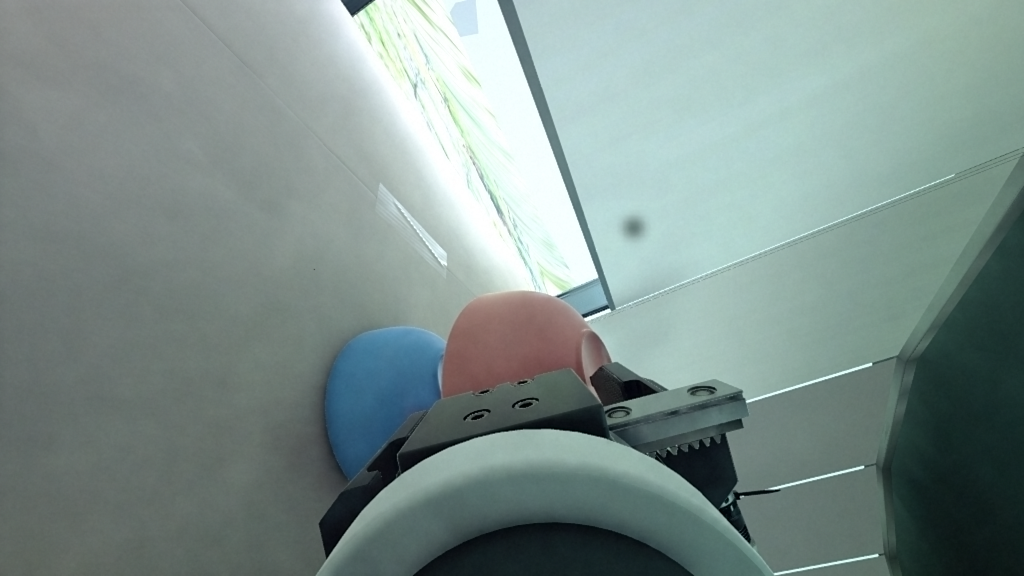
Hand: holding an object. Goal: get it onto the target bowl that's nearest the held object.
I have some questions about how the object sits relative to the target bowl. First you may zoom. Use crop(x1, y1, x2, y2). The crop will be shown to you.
crop(250, 206, 620, 576)
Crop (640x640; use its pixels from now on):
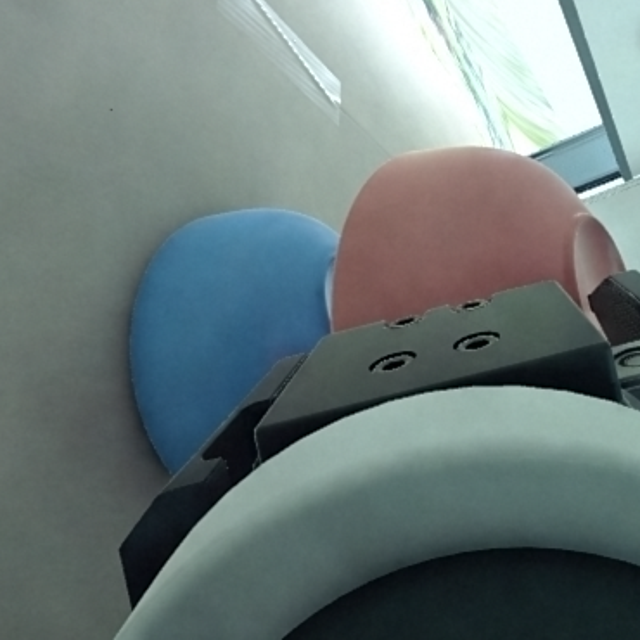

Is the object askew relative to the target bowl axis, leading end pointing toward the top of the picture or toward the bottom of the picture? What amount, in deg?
Up, 7 degrees

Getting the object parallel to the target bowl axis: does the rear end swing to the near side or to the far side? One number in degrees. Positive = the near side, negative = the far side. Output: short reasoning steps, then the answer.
If it were straight, the object would be seen about 72° from end-on
It's seen about 56° from end-on
Its rear end leans 72 - 56 = 16° to the near side, so its leading end points to the far side
Answer: -16

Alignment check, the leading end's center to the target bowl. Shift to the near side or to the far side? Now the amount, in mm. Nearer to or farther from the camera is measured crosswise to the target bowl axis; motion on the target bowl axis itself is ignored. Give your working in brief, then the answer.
Leading end at (462, 320), target bowl at (357, 308)
Gap along the axis ≈ 53.2 mm
Pushed straight on, it lands at (342, 363)
Its miss has a component of 30.2 px to the near side
Scale that way ≈ 1.2 px/mm
Offset = 30.2 / 1.2 = 25.2 mm
Answer: Far side, 25.2 mm
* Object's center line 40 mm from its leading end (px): (558, 302)
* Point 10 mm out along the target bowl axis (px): (377, 301)
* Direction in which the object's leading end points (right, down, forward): [-0.81, 0.31, 0.50]
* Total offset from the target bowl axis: 31.2 mm
